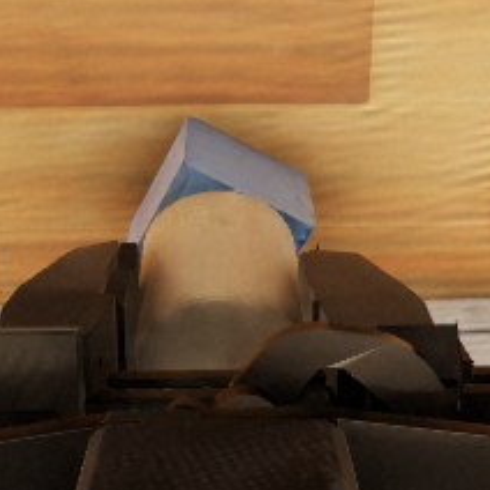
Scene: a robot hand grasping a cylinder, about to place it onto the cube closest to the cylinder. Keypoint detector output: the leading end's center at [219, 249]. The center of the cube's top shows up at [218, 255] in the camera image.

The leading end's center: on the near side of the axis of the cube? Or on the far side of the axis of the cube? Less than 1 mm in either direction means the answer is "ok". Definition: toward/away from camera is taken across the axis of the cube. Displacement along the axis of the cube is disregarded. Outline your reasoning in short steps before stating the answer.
Leading end at [219, 249], cube at [218, 255]
Gap along the axis ≈ 7.1 mm
Pushed straight on, it lands at [219, 233]
Its miss has a component of 21.6 px to the near side
Scale that way ≈ 4.47 px/mm
Offset = 21.6 / 4.47 = 4.8 mm
Final answer: Near side
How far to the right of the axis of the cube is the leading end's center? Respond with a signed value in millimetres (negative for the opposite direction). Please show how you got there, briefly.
Leading end at [219, 249], cube at [218, 255]
Gap along the axis ≈ 7.1 mm
Pushed straight on, it lands at [219, 233]
Its miss has a component of 1.0 px right
Scale that way ≈ 5.02 px/mm
Offset = 1.0 / 5.02 = 0.2 mm
Final answer: 0.2
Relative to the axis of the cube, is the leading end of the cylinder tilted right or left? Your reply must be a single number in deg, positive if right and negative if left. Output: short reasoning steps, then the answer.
Leading end at [219, 249]
30 mm back along its center line: [220, 360]
If it were straight, that would be at [218, 333]
The difference has a component of 2.2 px right
At about 6.04 px/mm, that's 2.2 / 6.04 = 0.4 mm
Its rear end leans asin(0.4 / 30) = 1° that way, so its leading end points left
Final answer: -1
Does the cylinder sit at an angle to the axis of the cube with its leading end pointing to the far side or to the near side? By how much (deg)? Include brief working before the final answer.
If it were straight, the cylinder would be seen about 27° from end-on
It's seen about 38° from end-on
Its rear end leans 38 - 27 = 11° to the far side, so its leading end points to the near side
Final answer: Near side, 11°
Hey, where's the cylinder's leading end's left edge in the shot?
[143, 249]
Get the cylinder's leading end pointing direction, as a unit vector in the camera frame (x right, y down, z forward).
[-0.03, -0.61, 0.79]
